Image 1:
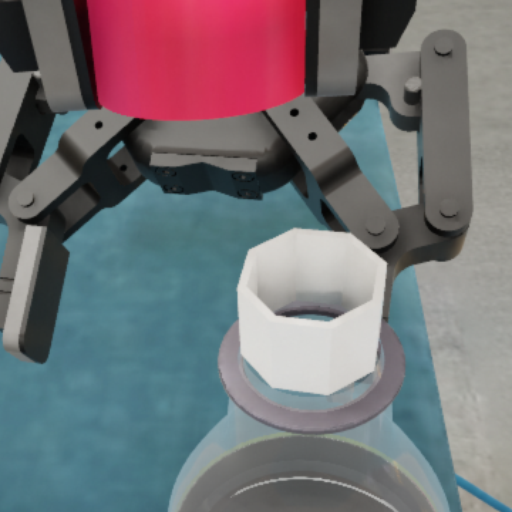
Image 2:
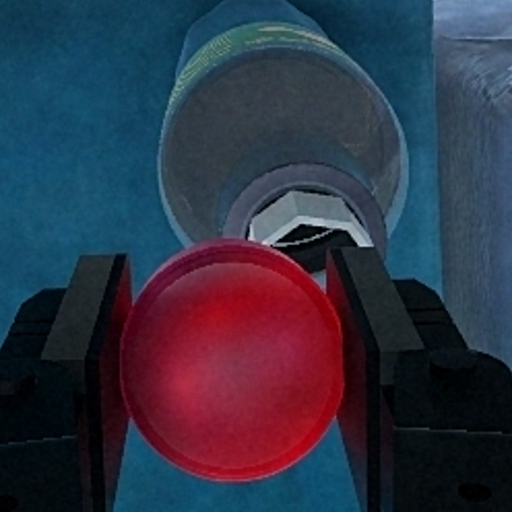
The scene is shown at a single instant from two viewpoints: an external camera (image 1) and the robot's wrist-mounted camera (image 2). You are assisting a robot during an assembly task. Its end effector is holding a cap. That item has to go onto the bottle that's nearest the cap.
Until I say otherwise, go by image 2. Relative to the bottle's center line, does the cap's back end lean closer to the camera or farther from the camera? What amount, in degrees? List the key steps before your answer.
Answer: If it were straight, the cap would be seen about 24° from end-on
It's seen about 8° from end-on
Its back end leans 24 - 8 = 16° closer to the camera, so its leading end points farther from the camera
=> Closer, 16 deg
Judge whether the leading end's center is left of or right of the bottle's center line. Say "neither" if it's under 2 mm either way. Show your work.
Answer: Leading end at (230, 341), bottle at (315, 280)
Gap along the axis ≈ 33.2 mm
Pushed straight on, it lands at (225, 263)
Its miss has a component of 85.3 px left
Scale that way ≈ 5.64 px/mm
Offset = 85.3 / 5.64 = 15.1 mm
=> Left
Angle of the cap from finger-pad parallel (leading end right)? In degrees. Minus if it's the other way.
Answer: -1
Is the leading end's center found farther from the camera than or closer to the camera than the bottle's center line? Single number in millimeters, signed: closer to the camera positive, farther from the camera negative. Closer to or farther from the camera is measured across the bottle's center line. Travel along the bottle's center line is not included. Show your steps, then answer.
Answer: Image 2: leading end at (230, 341), bottle at (315, 280)
Image 1: leading end at (201, 87), bottle at (312, 275)
Let g be the gap along the axis, d the offset away from image 2's camera, and s the offset to the right in image 2
s ≈ -15.1 mm
In image 2 it looks 5.1 mm out along the axis: 0.37 g + 0.93 d + 0.1 s = 5.1
In image 1 it looks 26.5 mm out along the axis: 0.73 g - 0.67 d + 0.13 s = 26.5
Solving: g = 33.3 mm, d = -6.2 mm
=> 6.2
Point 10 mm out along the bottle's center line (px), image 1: (313, 227)
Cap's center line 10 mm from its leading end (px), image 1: (198, 13)
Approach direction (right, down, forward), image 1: [0.12, 0.68, 0.72]
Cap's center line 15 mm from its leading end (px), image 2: (232, 358)
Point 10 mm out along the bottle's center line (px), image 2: (321, 301)
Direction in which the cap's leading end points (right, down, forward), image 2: [-0.02, 0.13, 0.99]
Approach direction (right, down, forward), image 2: [-0.02, -0.14, 0.99]
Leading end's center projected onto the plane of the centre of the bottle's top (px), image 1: (215, 262)
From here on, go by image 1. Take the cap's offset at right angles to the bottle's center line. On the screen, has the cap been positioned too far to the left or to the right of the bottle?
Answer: It has been positioned too far to the left.
